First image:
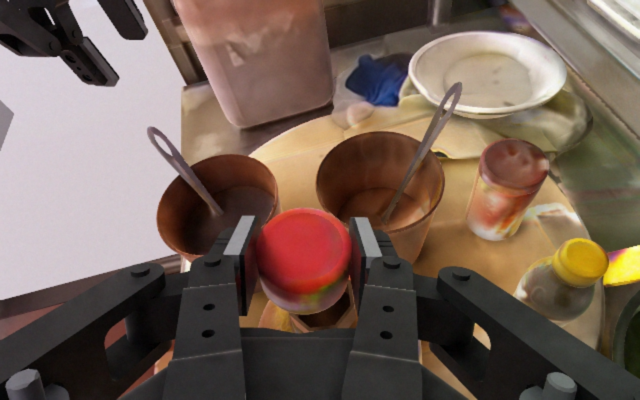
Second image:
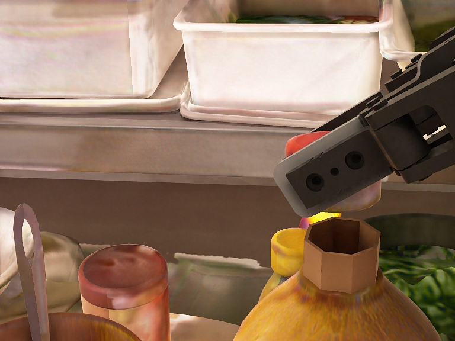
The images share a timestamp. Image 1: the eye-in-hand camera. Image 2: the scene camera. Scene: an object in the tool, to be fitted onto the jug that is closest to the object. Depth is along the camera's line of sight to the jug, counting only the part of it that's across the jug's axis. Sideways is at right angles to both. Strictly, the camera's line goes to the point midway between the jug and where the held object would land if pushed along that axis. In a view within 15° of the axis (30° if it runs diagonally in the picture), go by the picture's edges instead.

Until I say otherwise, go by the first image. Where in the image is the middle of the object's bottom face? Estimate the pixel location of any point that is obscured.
[304, 272]
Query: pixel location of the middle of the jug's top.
[320, 297]
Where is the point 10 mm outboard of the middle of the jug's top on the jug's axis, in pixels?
[316, 288]
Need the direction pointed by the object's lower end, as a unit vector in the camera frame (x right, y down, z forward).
[-0.03, 0.61, 0.79]
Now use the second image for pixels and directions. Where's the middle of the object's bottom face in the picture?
[332, 197]
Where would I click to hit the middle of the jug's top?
[342, 235]
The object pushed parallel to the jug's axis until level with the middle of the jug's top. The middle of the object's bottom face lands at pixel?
[330, 239]
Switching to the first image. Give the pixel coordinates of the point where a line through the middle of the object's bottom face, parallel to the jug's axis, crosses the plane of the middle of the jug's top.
[311, 289]
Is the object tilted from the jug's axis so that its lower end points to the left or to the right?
left
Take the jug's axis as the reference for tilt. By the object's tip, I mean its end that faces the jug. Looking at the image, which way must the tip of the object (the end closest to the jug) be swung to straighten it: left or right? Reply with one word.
right
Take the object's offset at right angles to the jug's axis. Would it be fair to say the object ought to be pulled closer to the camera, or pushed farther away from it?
pulled
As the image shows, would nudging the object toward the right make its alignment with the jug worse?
No
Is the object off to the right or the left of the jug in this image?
The left
